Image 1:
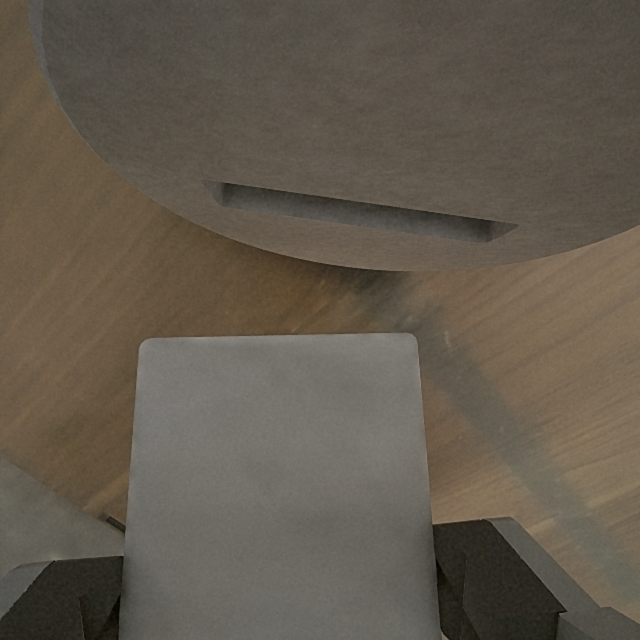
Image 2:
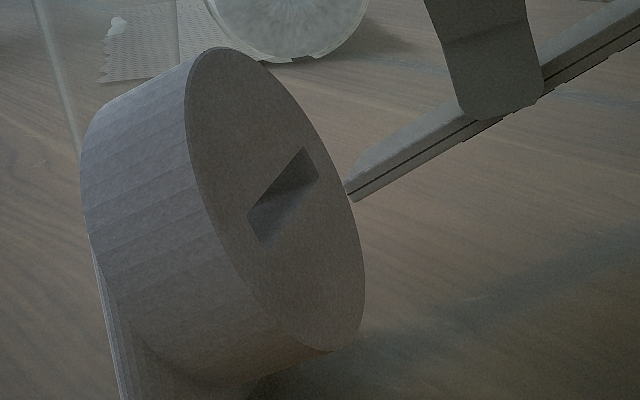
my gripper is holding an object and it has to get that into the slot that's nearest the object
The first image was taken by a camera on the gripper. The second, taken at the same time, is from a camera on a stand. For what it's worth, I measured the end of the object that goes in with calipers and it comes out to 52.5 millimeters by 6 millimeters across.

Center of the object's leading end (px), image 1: [287, 332]
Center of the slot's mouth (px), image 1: [356, 214]
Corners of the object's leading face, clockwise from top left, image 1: [143, 330], [417, 331], [405, 333], [157, 333]
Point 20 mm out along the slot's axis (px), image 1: [342, 315]
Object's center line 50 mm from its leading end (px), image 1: [285, 617]
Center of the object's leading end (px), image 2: [356, 176]
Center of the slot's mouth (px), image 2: [286, 194]
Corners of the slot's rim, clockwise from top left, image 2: [303, 145], [320, 176], [266, 253], [245, 215]
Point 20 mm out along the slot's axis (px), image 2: [347, 167]
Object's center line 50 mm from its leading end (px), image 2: [526, 78]
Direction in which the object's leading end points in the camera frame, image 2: [-0.84, 0.48, 0.26]
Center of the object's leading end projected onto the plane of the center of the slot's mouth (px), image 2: [278, 210]
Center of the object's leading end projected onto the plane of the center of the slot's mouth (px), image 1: [305, 209]

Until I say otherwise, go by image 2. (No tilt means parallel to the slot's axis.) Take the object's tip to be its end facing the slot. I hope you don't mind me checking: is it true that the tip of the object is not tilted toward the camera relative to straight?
No

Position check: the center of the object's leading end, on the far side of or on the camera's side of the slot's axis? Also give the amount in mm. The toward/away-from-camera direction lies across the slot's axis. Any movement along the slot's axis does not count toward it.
Camera's side, 9.7 mm

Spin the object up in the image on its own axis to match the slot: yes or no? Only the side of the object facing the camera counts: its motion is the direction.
No

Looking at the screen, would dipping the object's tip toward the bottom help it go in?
No

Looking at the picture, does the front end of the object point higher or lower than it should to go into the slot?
lower

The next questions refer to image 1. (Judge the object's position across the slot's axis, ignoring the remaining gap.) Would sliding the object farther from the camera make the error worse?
Yes

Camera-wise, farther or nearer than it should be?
Farther

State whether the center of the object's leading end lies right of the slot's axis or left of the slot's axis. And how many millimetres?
Left, 10.1 mm

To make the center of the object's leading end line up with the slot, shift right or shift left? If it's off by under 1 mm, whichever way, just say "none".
Right
